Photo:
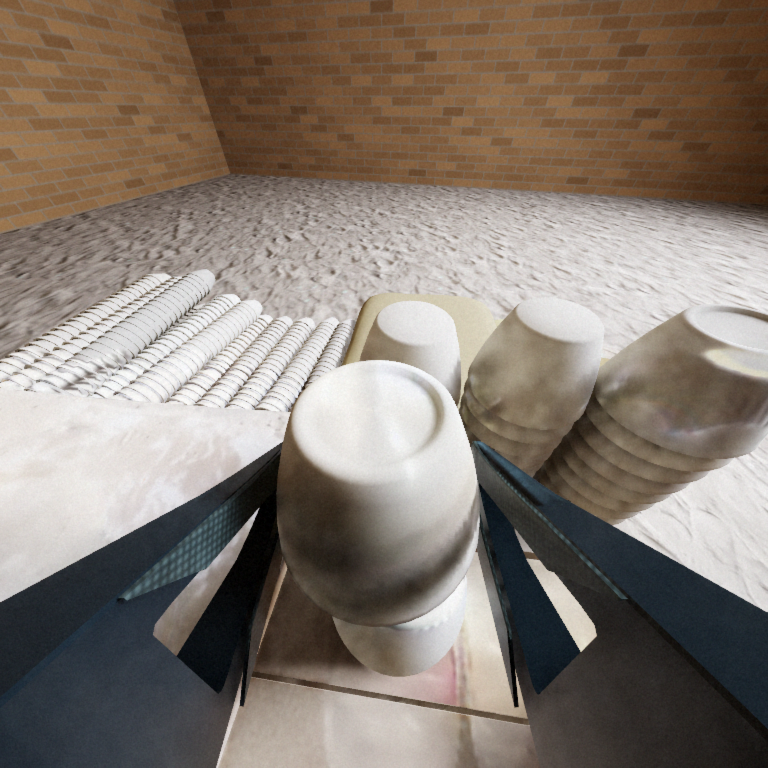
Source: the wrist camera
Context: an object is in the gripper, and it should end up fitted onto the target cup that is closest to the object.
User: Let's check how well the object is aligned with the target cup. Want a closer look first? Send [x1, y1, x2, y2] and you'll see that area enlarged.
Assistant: [220, 360, 550, 690]
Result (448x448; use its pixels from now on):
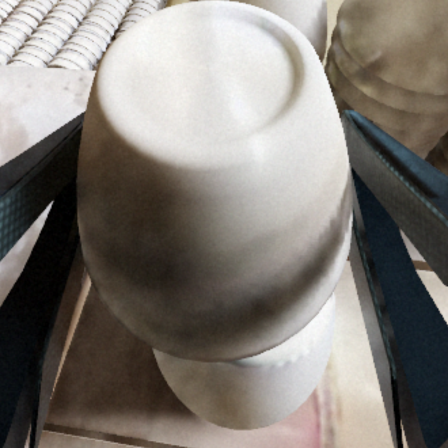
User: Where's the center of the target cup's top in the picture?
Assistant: (247, 266)
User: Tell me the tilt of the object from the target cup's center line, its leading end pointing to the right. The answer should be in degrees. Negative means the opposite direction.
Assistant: 1
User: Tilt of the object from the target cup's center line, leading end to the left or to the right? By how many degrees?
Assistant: 1° right
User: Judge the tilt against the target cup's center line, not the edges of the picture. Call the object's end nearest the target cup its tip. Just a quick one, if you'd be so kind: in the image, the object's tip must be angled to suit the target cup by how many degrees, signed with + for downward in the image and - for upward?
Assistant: -6°
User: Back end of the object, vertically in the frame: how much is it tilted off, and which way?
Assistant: 6°, up
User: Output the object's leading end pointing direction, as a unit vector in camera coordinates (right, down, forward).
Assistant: [0.02, 0.76, 0.64]
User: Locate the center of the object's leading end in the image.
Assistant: (216, 189)
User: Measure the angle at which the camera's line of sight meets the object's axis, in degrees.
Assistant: 26
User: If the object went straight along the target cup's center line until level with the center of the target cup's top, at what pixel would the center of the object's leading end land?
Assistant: (216, 217)
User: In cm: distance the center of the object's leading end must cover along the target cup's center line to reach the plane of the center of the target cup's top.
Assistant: Unclear when looking along the axis: probably 2.2 to 3.5 cm. A look from the side would settle it.
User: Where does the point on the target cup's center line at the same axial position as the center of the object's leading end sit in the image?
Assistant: (252, 245)
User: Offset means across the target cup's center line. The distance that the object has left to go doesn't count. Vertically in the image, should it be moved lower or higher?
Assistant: Lower
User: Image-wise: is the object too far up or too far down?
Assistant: Too far up
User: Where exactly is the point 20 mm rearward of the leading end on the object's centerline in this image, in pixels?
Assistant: (213, 147)
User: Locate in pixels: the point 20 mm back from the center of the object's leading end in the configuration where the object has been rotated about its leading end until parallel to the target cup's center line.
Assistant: (215, 156)
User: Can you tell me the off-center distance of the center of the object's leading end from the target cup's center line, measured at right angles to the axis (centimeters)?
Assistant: 1.6
